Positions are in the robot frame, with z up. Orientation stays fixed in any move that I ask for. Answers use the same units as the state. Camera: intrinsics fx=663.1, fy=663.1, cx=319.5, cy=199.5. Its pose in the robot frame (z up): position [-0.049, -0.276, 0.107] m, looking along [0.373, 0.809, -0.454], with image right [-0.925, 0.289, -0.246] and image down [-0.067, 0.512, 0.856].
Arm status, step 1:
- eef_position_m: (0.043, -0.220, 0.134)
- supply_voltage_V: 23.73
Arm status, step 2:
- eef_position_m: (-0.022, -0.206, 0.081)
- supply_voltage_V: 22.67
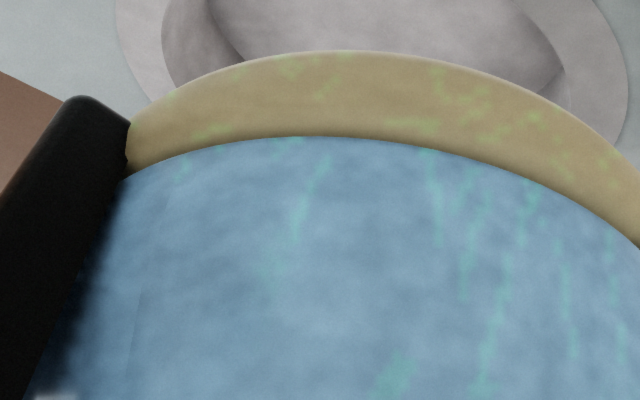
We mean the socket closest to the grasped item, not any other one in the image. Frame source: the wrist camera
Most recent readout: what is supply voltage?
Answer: 22.67 V
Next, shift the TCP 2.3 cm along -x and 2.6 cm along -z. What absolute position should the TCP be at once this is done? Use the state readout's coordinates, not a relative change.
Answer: (-0.045, -0.206, 0.055)
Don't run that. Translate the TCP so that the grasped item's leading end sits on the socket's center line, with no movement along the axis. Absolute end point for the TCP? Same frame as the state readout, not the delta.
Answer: (-0.009, -0.192, 0.081)
